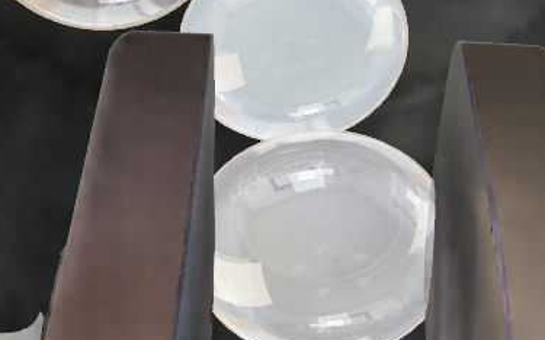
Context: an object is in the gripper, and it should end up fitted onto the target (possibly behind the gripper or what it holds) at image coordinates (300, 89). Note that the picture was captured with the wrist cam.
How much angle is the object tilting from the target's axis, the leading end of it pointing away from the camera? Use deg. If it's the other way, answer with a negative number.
9.1
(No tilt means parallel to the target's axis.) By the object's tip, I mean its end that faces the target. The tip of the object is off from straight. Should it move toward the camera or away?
toward
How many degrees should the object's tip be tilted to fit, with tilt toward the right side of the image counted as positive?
-5.0°
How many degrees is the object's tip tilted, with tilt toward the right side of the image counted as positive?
5.0°
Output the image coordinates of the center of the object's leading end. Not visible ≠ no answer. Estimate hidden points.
[321, 219]
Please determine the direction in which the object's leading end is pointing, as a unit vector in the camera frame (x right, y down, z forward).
[0.02, -0.61, 0.79]
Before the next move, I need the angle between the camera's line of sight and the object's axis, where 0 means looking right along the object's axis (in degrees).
37.7
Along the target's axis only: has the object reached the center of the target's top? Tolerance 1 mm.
No
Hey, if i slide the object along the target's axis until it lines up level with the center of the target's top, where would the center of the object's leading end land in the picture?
[301, 90]
